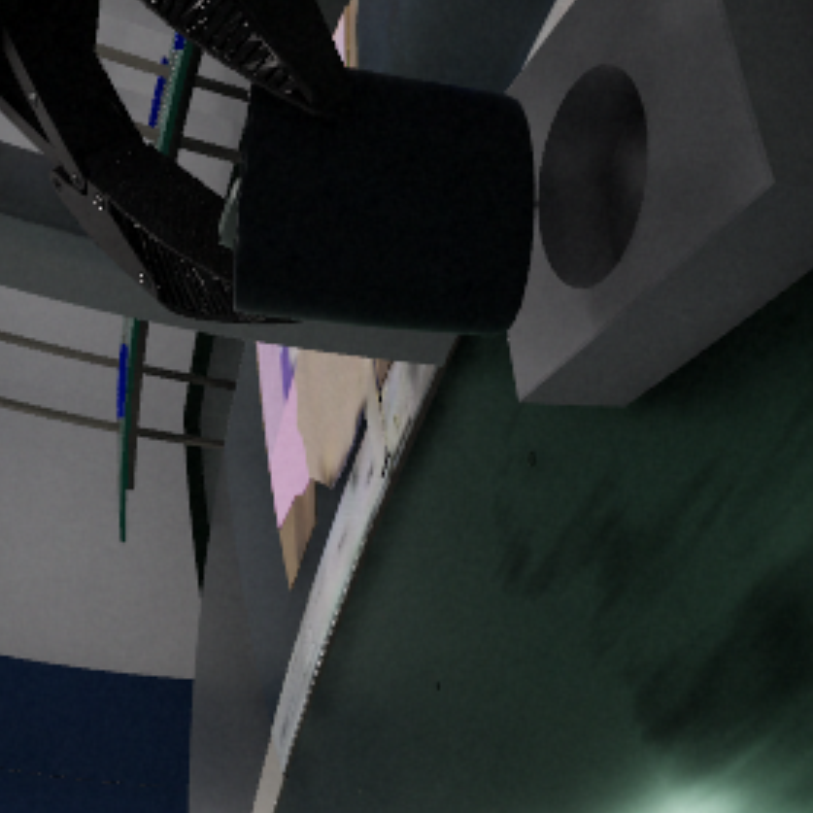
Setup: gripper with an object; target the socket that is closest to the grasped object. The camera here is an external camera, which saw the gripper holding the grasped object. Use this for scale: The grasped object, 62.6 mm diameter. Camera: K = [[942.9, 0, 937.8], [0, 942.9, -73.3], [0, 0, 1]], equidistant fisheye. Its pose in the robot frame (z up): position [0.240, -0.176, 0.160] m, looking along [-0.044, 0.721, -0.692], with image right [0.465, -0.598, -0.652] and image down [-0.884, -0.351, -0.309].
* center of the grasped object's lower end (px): (503,215)
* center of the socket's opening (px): (587,175)
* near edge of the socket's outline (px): (645,182)
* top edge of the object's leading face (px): (513,97)
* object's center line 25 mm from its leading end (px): (410,204)
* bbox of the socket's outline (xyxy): [537, 64, 647, 288]
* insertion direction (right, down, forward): [0.65, 0.31, 0.69]

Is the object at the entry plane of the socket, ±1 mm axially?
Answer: no
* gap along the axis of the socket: 26.0 mm
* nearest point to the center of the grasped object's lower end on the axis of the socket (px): (503,158)
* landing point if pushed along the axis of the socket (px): (589,229)

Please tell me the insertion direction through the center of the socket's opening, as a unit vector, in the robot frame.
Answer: [0.00, 0.00, -1.00]

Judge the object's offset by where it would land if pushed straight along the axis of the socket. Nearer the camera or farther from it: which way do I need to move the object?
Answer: Farther from it.

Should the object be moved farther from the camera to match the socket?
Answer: Yes

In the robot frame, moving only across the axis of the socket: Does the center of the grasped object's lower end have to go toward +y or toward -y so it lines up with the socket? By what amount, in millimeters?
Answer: 12.6 mm +y

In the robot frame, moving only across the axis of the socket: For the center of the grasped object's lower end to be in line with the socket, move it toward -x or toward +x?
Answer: +x

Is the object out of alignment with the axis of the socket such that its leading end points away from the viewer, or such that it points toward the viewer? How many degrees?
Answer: 8 degrees toward

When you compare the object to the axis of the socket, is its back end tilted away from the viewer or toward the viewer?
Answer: away

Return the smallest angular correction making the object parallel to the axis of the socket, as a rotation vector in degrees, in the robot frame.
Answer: [4, 8, 0]

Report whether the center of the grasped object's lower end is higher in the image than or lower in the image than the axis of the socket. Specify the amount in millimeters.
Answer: 14.8 mm lower

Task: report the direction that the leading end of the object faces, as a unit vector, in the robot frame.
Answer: [0.14, -0.08, -0.99]

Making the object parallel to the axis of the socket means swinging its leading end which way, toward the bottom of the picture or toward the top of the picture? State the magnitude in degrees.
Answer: 4 degrees down

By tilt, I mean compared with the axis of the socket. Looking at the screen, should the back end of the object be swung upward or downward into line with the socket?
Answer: upward
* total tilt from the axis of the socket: 9 degrees
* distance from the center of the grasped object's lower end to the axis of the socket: 15.9 mm
